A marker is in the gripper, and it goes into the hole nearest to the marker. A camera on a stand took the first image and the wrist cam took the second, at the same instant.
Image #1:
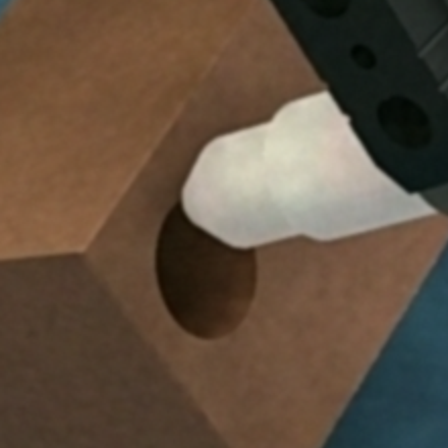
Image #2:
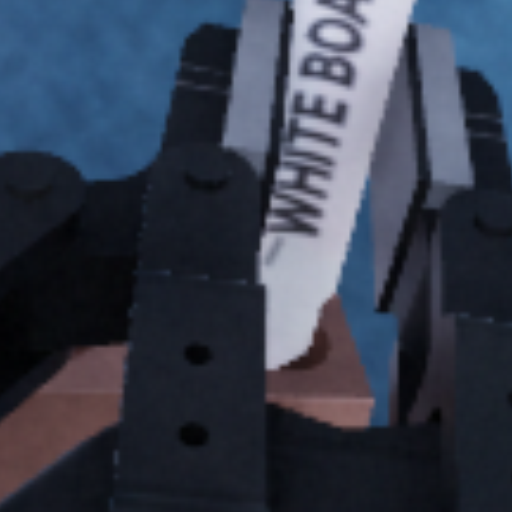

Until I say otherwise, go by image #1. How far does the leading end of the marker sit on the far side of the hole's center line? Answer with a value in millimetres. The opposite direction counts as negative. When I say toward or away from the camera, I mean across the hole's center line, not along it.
-1.0

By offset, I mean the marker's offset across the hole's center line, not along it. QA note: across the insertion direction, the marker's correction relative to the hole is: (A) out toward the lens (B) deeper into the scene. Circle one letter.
B

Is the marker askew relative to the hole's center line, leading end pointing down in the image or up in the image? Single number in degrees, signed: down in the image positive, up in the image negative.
6.6

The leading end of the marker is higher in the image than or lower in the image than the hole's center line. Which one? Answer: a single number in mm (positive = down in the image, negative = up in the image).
-7.5

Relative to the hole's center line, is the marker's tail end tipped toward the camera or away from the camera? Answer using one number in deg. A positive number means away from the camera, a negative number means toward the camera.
-2.8
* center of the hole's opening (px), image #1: (206, 266)
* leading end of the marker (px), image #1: (202, 201)
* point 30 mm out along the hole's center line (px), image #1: (402, 247)
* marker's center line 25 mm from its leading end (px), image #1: (352, 158)
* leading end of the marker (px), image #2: (267, 356)
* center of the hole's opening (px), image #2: (282, 338)
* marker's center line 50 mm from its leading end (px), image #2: (324, 115)
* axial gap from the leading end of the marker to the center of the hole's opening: 1.2 mm
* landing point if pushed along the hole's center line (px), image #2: (265, 361)
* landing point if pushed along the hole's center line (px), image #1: (194, 202)

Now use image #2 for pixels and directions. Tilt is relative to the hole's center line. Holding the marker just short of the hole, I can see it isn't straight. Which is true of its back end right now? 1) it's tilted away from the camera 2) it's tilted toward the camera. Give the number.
2

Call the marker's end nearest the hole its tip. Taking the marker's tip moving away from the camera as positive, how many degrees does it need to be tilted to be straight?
-7.2°

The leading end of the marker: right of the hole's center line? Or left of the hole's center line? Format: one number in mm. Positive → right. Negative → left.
-1.9
